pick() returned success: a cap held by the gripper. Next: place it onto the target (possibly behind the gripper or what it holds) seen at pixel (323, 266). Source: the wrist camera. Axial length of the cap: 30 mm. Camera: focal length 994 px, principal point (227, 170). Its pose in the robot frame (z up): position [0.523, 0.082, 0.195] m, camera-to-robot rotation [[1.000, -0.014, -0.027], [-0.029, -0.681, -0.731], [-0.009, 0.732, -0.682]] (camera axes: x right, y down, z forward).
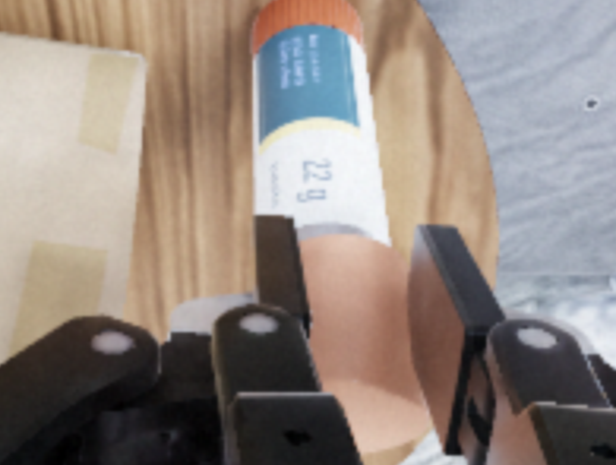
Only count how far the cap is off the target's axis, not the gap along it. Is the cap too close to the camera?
Yes.
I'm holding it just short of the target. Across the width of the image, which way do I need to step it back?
To the left.
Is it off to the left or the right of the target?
right
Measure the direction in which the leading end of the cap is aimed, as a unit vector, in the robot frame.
[0.01, 0.01, -1.00]
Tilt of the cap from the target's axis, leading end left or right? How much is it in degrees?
1° right
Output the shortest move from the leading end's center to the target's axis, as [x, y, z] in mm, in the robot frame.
[-1.5, -6.7, 0.0]
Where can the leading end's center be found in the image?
(335, 279)
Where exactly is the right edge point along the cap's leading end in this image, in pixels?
(410, 275)
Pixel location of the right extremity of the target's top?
(392, 261)
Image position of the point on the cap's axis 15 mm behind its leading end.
(340, 348)
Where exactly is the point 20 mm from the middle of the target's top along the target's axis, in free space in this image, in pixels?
(329, 352)
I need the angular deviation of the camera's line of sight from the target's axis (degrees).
53
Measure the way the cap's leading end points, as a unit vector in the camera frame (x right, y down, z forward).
[0.02, -0.74, 0.68]
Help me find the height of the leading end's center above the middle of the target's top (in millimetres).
8.4
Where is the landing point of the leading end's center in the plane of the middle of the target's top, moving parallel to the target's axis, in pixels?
(333, 244)
